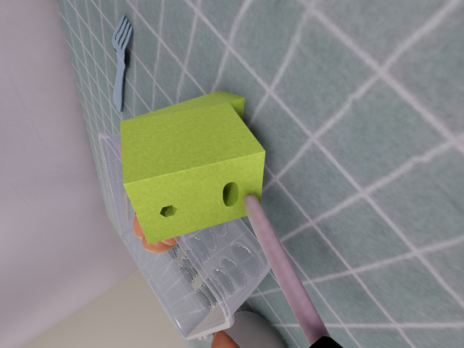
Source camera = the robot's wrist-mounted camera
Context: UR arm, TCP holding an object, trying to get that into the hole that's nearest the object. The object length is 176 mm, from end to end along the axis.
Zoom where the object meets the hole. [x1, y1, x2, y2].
[170, 150, 330, 310]
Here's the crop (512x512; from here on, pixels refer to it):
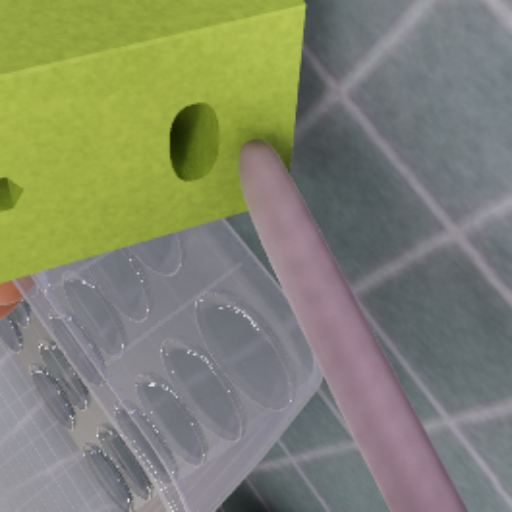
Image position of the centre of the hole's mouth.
(194, 143)
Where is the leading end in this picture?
(248, 152)
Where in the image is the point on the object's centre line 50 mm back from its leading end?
(382, 417)
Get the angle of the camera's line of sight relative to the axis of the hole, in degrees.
49°
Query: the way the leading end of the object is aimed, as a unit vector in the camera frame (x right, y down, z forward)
[-0.29, -0.60, 0.75]
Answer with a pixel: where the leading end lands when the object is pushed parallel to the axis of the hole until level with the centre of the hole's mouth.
(244, 144)
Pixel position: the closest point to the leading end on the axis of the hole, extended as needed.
(198, 151)
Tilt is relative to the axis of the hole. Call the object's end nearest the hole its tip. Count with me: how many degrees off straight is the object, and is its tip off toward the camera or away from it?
4 degrees, away from the camera.
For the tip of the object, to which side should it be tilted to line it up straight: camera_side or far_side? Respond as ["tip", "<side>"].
["tip", "camera_side"]
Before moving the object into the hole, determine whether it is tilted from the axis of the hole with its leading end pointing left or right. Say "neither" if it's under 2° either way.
neither
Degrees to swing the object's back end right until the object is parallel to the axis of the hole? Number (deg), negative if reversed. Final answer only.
1
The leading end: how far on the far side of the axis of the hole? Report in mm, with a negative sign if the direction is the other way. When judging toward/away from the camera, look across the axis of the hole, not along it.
6.1
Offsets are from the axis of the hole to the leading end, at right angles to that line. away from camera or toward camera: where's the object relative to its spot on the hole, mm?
away from camera, 6.1 mm
